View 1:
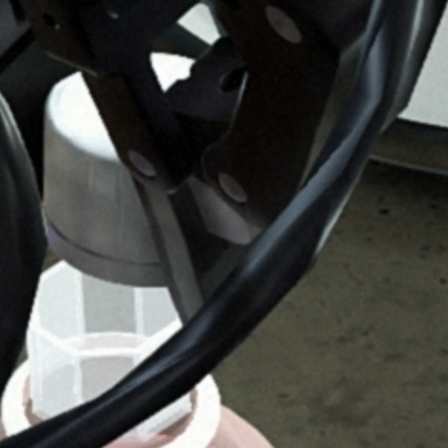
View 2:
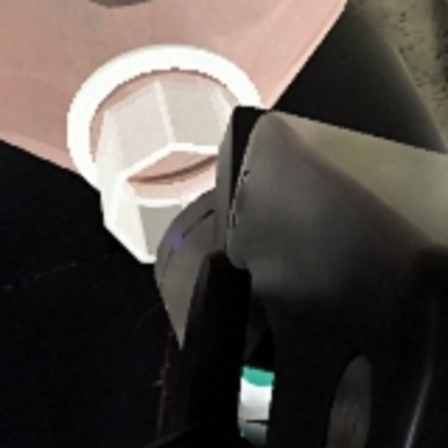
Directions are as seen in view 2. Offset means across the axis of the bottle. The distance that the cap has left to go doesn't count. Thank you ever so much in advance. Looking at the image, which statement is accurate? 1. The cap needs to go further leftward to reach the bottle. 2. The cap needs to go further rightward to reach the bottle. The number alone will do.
1

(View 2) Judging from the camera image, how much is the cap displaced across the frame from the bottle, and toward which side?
8.4 mm toward the right

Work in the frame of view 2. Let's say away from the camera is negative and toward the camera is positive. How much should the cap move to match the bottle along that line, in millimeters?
+4.3 mm

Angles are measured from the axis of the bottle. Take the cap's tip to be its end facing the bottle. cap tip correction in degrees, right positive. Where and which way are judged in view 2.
5

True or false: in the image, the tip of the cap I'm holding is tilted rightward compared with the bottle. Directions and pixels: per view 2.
False

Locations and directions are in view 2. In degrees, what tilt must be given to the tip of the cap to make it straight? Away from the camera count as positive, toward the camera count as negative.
+3°

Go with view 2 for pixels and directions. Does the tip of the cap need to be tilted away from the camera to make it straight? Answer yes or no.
yes
